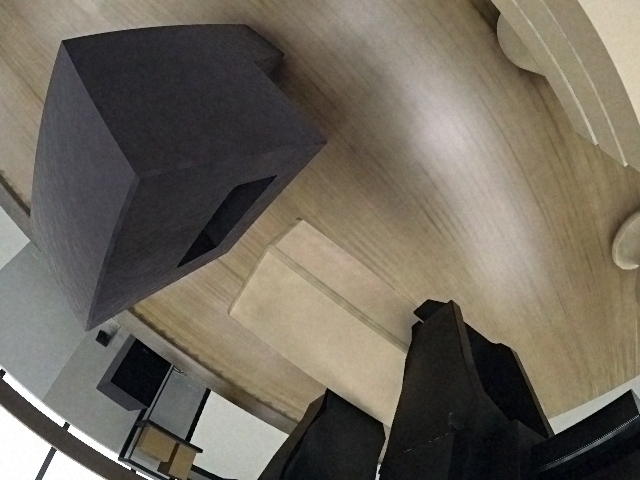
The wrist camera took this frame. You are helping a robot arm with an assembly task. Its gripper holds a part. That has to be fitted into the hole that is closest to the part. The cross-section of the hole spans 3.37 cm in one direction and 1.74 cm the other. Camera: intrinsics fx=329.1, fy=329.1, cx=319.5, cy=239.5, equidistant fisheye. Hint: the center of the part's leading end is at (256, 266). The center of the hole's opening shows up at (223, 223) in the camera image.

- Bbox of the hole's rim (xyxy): [175, 173, 278, 268]
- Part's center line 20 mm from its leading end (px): (321, 317)
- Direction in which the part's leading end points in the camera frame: [-0.79, -0.61, 0.02]
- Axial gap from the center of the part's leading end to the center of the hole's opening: 14.2 mm
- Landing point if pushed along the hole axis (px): (220, 221)
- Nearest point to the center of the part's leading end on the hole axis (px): (257, 266)
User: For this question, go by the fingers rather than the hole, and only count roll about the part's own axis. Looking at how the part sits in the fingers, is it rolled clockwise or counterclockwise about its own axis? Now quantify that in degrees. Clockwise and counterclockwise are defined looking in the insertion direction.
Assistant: 6° counterclockwise
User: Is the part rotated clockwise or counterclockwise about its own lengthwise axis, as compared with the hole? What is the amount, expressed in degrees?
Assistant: 8° counterclockwise
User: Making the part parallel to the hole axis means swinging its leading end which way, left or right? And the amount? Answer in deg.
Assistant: 13° right
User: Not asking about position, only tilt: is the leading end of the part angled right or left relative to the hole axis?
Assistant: Left
